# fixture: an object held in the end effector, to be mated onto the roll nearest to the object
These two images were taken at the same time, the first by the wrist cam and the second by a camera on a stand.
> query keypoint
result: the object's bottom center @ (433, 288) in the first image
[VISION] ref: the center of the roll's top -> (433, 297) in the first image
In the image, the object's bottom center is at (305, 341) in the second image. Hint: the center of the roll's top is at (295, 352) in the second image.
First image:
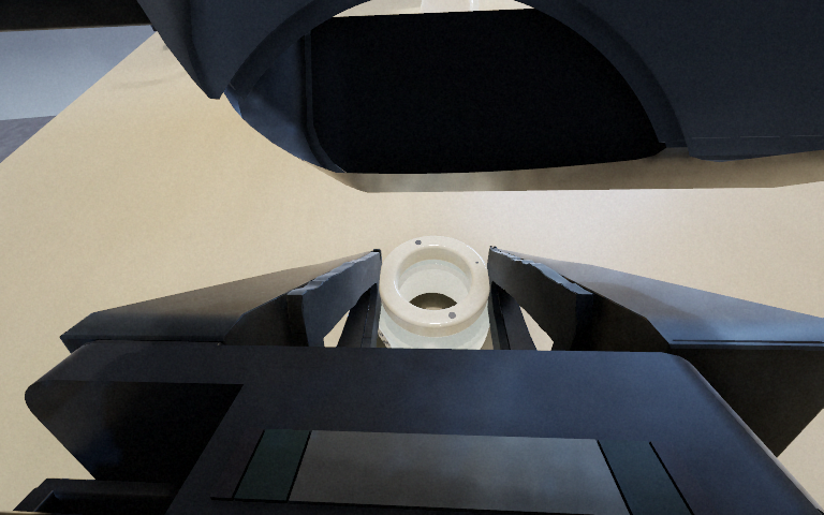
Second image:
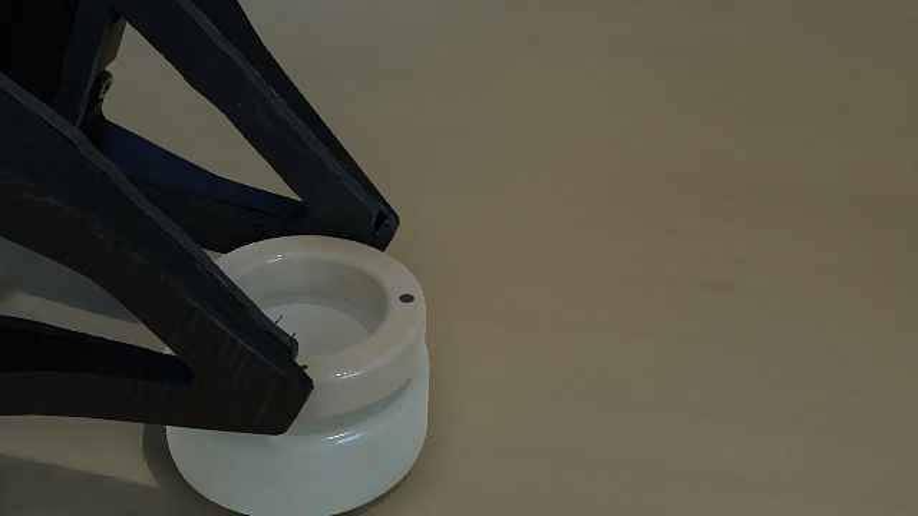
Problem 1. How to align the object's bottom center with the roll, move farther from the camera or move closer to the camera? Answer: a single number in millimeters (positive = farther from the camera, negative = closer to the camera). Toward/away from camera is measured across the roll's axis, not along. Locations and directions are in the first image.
-1.8
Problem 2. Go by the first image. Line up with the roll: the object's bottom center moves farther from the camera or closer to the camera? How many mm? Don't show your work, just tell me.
1.8 mm closer
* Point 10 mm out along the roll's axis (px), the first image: (433, 281)
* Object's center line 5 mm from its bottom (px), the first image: (433, 281)
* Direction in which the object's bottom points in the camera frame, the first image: [0.05, 0.63, 0.78]
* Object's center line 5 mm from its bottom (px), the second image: (304, 316)
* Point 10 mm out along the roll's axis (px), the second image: (293, 304)
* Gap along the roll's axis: 2.8 mm
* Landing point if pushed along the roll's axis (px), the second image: (305, 354)
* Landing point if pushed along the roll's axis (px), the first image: (433, 293)
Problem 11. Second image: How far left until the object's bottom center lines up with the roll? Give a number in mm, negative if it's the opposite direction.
1.7
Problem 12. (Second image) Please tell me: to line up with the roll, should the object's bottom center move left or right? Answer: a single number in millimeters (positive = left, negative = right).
1.7
